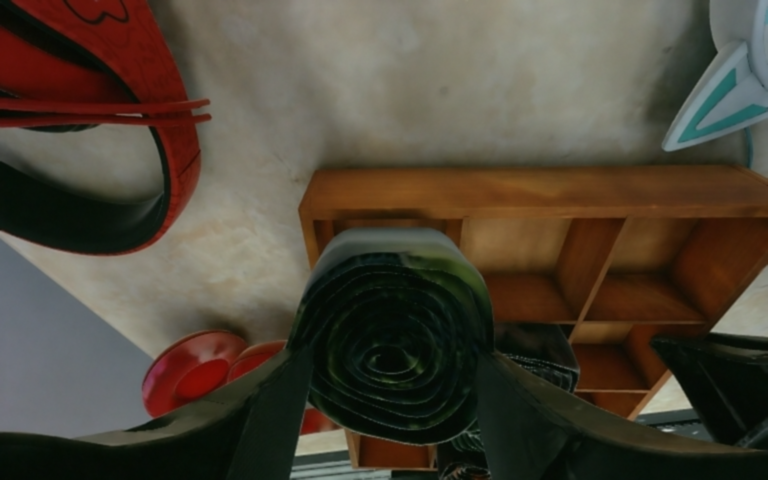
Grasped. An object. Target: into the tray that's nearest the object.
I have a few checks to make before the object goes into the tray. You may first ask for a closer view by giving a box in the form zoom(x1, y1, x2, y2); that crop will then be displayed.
zoom(240, 140, 580, 480)
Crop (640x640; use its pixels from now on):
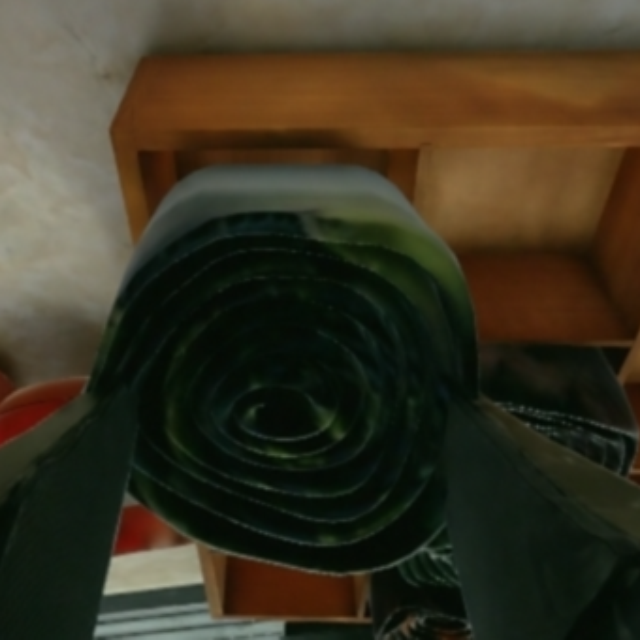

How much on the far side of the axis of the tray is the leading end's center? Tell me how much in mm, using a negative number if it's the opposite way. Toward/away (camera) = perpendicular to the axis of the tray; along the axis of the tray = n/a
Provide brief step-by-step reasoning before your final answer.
Leading end at (284, 290), tray at (279, 255)
Gap along the axis ≈ 16.4 mm
Pushed straight in, it lands at (285, 253)
Its miss has a component of 1.9 px to the near side
Scale that way ≈ 2.3 px/mm
Offset = 1.9 / 2.3 = 0.8 mm
Final answer: -0.8

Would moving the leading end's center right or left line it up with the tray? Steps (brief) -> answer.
Leading end at (284, 290), tray at (279, 255)
Gap along the axis ≈ 16.4 mm
Pushed straight in, it lands at (285, 253)
Its miss has a component of 5.0 px right
Scale that way ≈ 3.11 px/mm
Offset = 5.0 / 3.11 = 1.6 mm
Final answer: left

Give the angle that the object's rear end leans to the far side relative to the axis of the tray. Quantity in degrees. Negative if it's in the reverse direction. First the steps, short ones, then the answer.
If it were straight, the object would be seen about 46° from end-on
It's seen about 24° from end-on
Its rear end leans 46 - 24 = 22° to the near side, so its leading end points to the far side
Final answer: -22

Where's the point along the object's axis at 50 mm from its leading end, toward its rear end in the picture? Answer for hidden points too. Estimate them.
(281, 382)

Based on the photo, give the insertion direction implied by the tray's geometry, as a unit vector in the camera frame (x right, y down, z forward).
[0.03, -0.60, 0.80]

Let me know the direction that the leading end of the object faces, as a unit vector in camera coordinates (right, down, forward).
[0.03, -0.26, 0.97]

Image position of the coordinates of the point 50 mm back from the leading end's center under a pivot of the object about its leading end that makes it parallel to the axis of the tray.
(281, 443)
